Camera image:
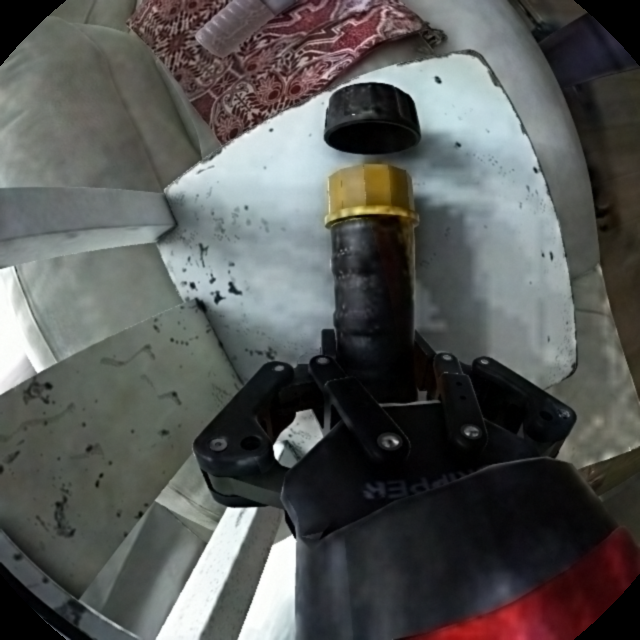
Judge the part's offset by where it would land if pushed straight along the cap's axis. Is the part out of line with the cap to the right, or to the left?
left
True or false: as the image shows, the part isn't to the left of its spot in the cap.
False
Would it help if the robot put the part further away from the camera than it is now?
No
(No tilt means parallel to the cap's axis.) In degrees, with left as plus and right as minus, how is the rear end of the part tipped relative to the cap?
-2°
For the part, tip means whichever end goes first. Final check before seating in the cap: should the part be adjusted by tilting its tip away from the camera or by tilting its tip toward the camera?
It should be adjusted by tilting its tip 7° toward the camera.
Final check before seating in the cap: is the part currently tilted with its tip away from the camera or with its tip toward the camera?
It is tilted with its tip 7° away from the camera.
